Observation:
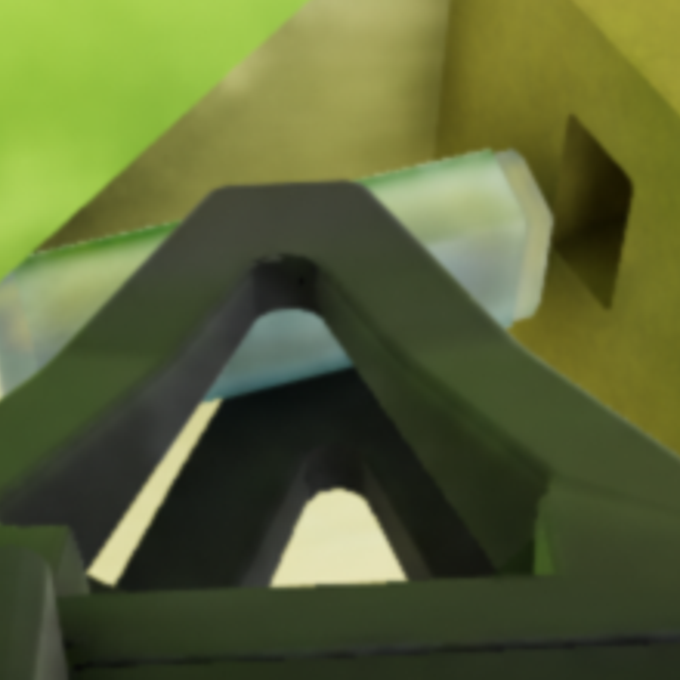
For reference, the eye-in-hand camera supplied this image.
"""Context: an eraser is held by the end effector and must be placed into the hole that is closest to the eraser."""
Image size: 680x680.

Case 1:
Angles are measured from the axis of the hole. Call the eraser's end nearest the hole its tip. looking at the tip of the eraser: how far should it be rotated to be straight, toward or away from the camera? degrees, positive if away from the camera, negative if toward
+8°
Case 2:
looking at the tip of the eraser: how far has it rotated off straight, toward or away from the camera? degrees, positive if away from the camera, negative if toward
-8°
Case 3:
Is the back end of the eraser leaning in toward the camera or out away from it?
away
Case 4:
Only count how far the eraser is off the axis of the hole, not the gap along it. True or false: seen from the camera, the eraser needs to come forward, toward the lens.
True
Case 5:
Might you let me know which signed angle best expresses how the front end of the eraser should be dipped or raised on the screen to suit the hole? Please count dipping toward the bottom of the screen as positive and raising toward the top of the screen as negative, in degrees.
-7°
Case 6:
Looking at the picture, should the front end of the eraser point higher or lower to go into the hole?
higher
